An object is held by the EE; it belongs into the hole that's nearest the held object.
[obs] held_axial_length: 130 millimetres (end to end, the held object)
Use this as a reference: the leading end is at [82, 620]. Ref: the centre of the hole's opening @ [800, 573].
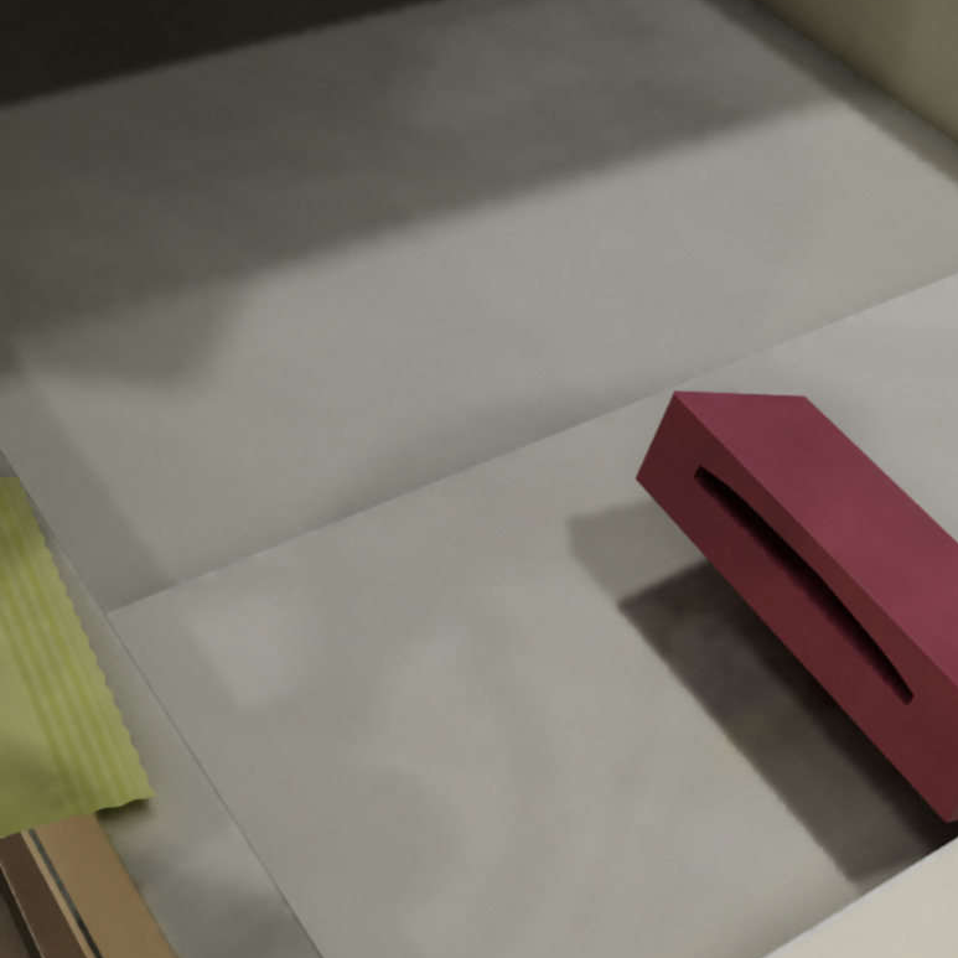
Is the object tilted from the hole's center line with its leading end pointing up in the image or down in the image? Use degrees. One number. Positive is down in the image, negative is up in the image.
-6
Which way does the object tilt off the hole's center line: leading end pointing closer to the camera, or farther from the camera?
Closer
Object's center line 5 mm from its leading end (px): [37, 628]
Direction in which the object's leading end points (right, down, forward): [0.81, -0.17, 0.56]
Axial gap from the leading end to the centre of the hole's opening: 118.8 mm
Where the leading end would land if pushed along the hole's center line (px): [800, 573]
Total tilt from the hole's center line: 13 deg
